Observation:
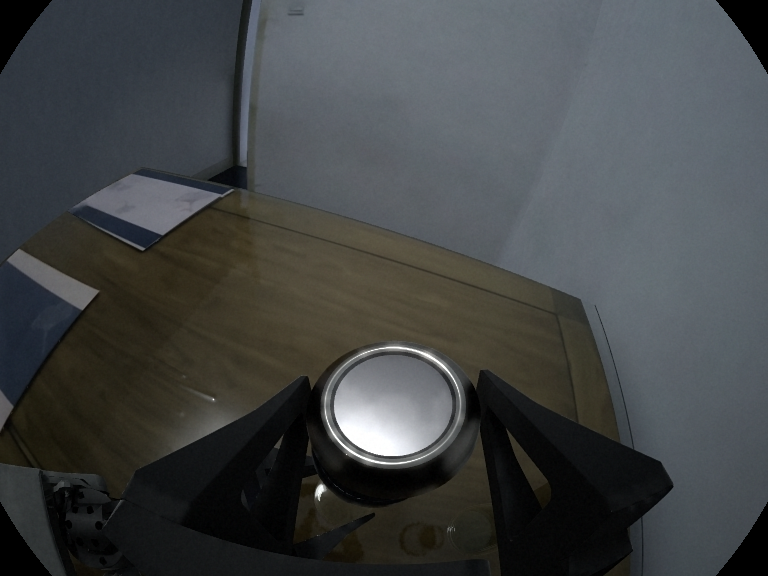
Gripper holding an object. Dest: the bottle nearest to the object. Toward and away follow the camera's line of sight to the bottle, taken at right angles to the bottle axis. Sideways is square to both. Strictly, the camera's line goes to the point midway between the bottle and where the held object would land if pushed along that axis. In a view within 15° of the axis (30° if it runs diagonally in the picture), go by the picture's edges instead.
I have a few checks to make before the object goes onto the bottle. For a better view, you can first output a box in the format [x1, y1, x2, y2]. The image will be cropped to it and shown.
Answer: [290, 280, 580, 570]
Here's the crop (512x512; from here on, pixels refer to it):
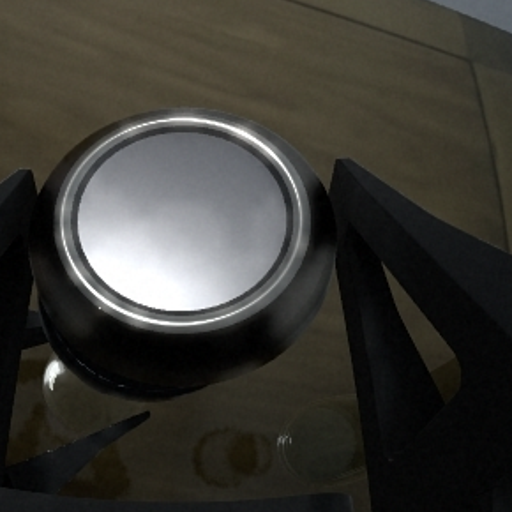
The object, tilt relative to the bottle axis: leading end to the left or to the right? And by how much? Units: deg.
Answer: right, 13°
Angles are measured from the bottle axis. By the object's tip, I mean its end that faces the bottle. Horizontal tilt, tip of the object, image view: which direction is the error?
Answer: Right
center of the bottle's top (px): (153, 287)
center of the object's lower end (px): (182, 240)
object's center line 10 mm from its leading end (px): (182, 218)
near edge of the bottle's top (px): (95, 382)
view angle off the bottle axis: 22°
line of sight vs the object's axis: 27°
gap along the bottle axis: 31 mm
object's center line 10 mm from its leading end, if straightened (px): (194, 220)
